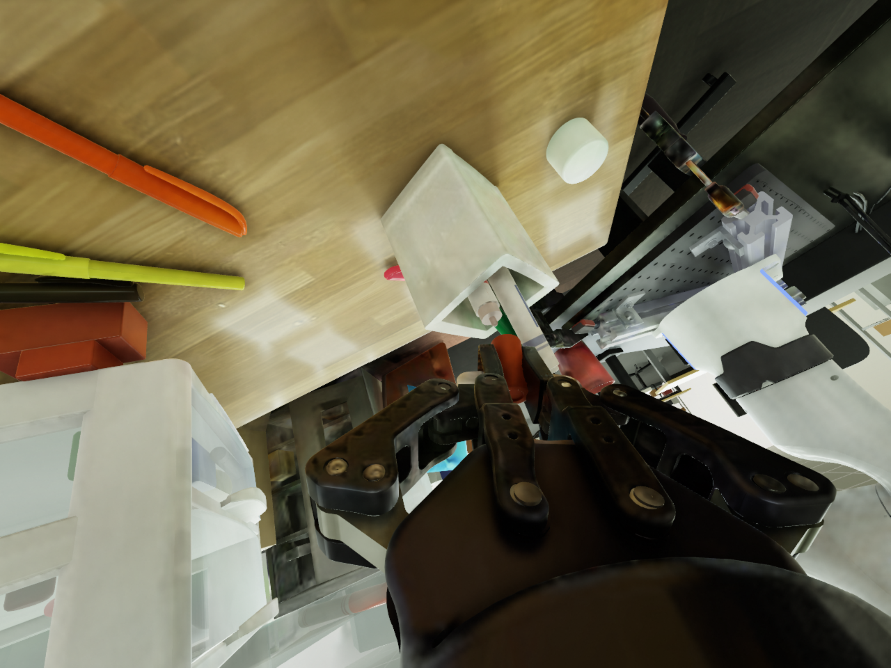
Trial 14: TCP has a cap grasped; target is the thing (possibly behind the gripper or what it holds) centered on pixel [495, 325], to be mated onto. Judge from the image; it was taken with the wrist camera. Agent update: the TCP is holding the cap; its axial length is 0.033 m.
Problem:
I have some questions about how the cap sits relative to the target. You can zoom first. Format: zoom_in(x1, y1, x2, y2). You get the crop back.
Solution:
zoom_in(450, 310, 550, 410)
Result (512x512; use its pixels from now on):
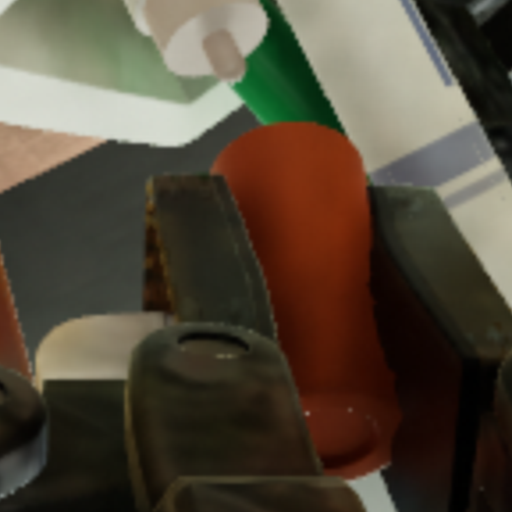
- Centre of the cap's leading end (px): (285, 176)
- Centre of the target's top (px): (235, 79)
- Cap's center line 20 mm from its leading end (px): (310, 327)
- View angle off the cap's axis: 45°
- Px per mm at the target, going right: 9.5
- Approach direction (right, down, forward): [-0.35, -0.83, 0.44]
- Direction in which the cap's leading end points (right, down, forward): [0.02, -0.68, 0.73]
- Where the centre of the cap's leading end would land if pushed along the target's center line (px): (235, 78)
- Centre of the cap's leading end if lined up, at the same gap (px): (285, 177)

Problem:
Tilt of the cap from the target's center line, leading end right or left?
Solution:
Right

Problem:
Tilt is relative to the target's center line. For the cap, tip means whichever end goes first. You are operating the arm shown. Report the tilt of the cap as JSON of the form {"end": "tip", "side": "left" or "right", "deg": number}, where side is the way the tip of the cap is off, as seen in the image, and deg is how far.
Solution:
{"end": "tip", "side": "right", "deg": 12}

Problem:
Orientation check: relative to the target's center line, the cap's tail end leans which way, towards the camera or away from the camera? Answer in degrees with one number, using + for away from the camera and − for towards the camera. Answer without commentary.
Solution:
-26

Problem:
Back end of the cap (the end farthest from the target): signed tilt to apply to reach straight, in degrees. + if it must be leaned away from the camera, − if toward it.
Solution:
26°
